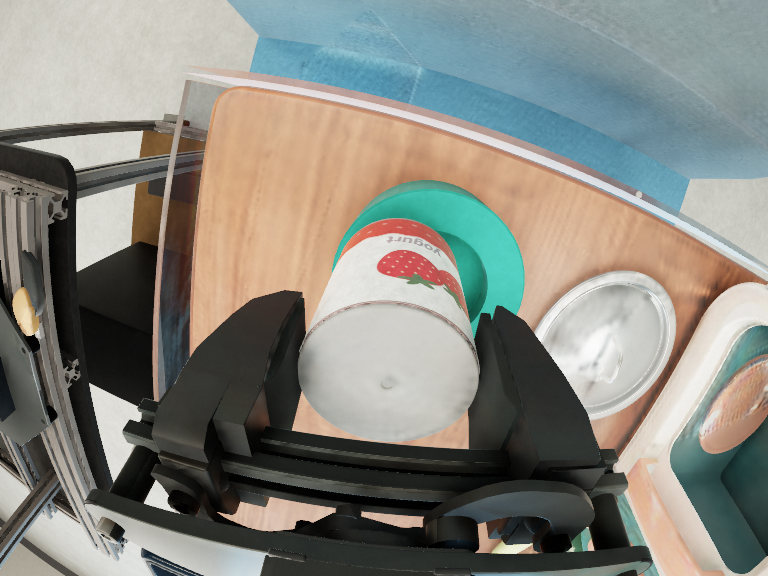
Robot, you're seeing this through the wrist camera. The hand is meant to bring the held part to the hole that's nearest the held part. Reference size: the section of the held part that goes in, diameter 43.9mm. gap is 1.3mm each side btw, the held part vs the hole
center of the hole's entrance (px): x=428, y=288
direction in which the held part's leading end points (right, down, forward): [0.07, -0.47, 0.88]
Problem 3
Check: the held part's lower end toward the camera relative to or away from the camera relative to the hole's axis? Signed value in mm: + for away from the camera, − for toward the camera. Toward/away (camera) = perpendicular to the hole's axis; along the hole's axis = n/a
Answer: -8.3
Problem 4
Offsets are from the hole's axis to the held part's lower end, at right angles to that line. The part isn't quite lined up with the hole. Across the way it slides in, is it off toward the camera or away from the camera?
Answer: toward
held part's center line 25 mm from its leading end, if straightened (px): x=394, y=300
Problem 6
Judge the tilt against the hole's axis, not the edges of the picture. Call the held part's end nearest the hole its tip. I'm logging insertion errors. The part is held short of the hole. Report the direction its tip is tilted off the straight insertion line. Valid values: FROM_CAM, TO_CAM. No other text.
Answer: TO_CAM
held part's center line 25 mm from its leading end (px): x=394, y=308
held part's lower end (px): x=397, y=273
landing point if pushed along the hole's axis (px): x=398, y=268
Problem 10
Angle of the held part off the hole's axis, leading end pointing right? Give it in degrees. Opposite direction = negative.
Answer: 0
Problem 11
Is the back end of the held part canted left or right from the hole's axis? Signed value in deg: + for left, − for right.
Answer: 0
